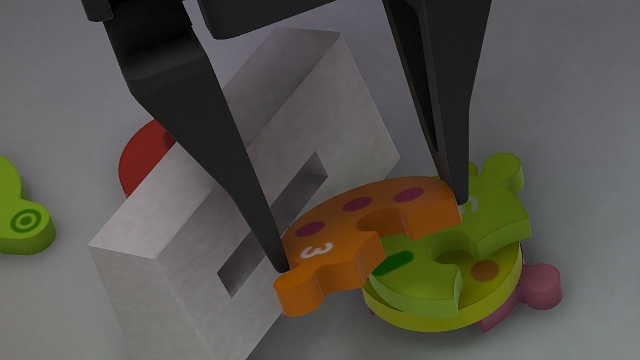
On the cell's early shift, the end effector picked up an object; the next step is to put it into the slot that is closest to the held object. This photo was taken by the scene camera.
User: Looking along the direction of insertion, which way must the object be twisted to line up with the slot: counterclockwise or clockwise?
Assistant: counterclockwise
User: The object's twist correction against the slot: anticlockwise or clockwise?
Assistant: The twist correction is anticlockwise.
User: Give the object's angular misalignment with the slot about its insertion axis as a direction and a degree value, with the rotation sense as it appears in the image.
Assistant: clockwise 14 deg
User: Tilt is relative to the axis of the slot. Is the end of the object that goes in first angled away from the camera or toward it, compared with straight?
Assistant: away
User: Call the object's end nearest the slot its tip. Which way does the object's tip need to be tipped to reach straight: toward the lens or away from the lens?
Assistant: Toward the lens, by 6°.
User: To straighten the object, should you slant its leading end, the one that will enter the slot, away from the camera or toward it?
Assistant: toward
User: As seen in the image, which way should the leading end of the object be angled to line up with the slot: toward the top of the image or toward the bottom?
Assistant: top
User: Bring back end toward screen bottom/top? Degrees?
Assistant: Toward screen bottom, 4°
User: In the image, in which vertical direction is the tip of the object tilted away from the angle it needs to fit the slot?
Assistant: Down
